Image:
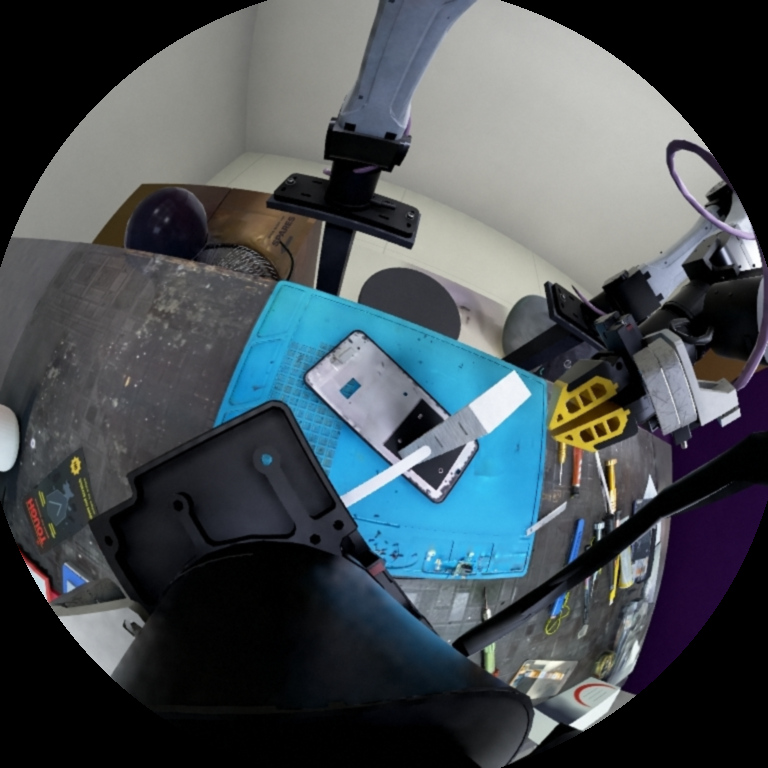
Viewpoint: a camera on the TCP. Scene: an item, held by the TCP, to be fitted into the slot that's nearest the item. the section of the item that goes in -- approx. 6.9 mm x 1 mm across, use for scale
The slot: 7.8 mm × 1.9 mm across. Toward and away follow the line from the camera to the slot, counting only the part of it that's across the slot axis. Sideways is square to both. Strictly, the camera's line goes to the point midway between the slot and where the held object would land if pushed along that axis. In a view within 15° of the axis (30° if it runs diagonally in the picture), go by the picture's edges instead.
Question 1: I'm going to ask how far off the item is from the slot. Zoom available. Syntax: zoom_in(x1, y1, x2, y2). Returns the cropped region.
zoom_in(380, 400, 480, 500)
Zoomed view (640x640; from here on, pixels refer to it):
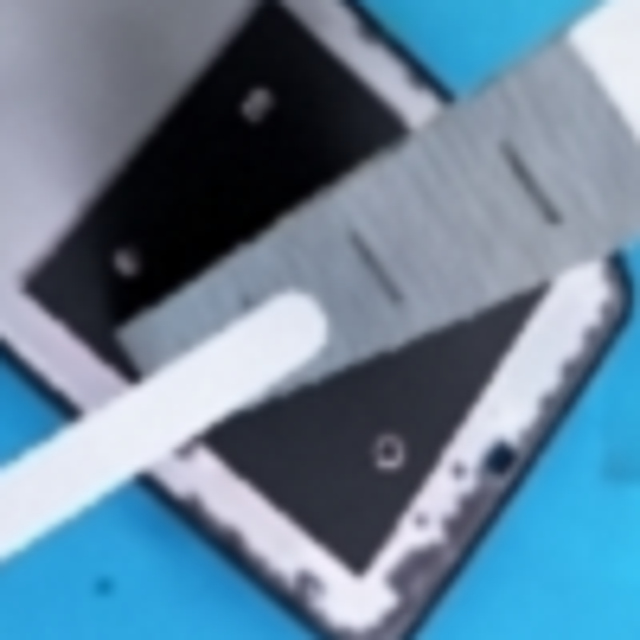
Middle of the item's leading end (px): [319, 309]
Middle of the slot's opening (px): [374, 266]
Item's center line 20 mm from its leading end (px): [146, 422]
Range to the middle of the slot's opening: 16.8 cm
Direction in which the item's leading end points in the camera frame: [0.83, -0.44, 0.34]
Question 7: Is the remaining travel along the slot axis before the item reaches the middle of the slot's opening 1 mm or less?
No
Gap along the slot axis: 6 mm
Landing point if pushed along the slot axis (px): [362, 277]
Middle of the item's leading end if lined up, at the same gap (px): [330, 298]
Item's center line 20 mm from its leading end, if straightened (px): [152, 426]
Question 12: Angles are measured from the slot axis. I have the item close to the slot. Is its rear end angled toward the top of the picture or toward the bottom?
Top
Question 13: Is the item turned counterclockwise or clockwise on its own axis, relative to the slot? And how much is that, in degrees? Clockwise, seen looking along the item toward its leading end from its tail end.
Unclear from this view: somewhere between 11° clockwise and 30° counterclockwise. I'd look again from closer, or from another side.
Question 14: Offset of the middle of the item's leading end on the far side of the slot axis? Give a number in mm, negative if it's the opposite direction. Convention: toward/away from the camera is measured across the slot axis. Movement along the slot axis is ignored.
3
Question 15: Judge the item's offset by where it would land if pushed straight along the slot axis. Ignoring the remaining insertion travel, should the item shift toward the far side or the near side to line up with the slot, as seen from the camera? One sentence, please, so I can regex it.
It should shift toward the near side.
